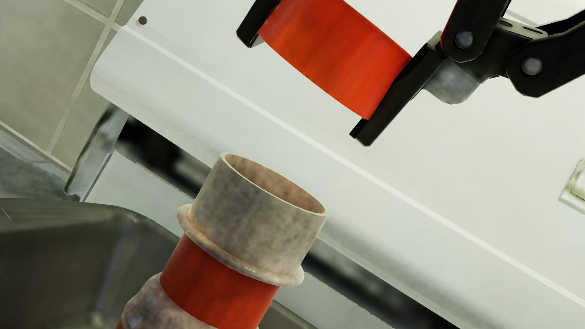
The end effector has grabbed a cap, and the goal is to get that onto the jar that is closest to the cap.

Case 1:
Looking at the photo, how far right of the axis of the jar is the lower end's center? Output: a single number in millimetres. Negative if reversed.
-5.3
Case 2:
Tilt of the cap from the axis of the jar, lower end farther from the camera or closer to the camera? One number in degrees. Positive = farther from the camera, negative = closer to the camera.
2
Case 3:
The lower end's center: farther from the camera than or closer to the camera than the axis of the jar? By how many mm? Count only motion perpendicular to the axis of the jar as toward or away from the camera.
3.6 mm farther
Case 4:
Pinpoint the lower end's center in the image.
(314, 76)
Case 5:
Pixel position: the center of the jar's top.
(275, 182)
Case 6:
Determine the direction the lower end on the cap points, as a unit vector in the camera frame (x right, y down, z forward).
[-0.61, 0.77, 0.19]
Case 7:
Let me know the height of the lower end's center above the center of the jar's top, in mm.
33.9
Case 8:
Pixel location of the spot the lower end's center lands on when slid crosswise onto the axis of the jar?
(329, 85)
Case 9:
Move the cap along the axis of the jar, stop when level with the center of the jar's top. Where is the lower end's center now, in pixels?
(261, 172)
